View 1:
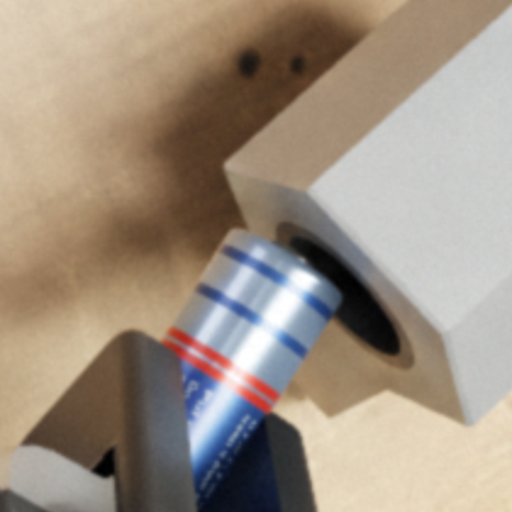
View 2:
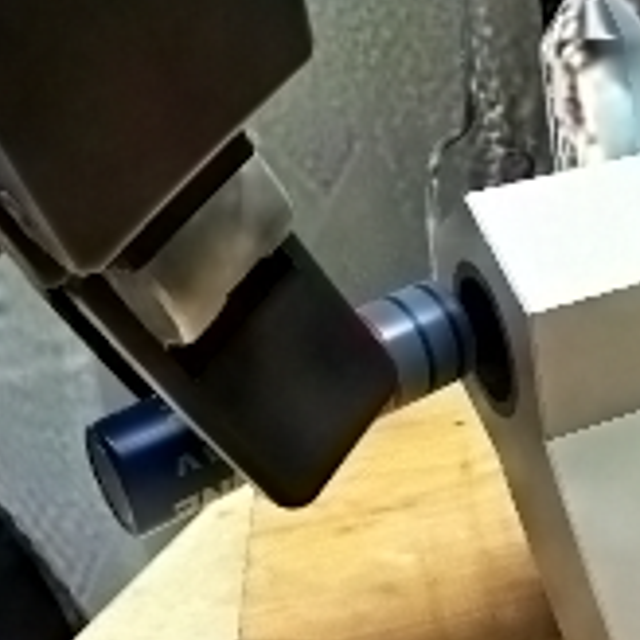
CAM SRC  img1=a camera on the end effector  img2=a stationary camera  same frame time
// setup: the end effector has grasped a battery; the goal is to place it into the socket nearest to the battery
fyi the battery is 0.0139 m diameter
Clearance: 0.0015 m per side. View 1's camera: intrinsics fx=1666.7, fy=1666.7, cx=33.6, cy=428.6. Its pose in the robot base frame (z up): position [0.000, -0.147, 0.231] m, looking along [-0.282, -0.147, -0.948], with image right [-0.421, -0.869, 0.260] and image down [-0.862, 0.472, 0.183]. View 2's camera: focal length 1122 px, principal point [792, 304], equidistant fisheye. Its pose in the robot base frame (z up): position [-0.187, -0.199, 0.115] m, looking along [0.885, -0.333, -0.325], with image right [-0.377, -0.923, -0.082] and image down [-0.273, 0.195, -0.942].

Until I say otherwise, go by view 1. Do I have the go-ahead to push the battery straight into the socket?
Not yet. Swing the battery's tail end 15° up in the image and 8° toward the camera, pivoting on its leading end. Move the battery 7 mm down in the image and 3 mm away from the camera. Then slide it straight in.
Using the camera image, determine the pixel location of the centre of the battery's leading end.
[294, 251]
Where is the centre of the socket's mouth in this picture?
[343, 296]
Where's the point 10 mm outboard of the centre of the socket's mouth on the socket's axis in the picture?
[275, 358]
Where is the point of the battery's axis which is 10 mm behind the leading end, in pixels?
[242, 332]
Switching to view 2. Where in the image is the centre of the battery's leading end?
[452, 325]
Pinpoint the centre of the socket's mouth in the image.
[483, 339]
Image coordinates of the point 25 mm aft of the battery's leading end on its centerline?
[293, 397]
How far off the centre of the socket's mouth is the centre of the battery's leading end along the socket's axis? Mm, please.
1 mm
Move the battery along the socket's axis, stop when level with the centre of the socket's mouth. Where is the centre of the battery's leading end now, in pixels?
[462, 322]
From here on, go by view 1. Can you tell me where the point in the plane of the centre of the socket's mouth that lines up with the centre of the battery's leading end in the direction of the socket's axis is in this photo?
[304, 242]
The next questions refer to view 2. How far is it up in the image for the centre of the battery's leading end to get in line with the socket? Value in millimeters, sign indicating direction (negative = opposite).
-3
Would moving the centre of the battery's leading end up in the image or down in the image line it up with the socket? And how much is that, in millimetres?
3 mm down
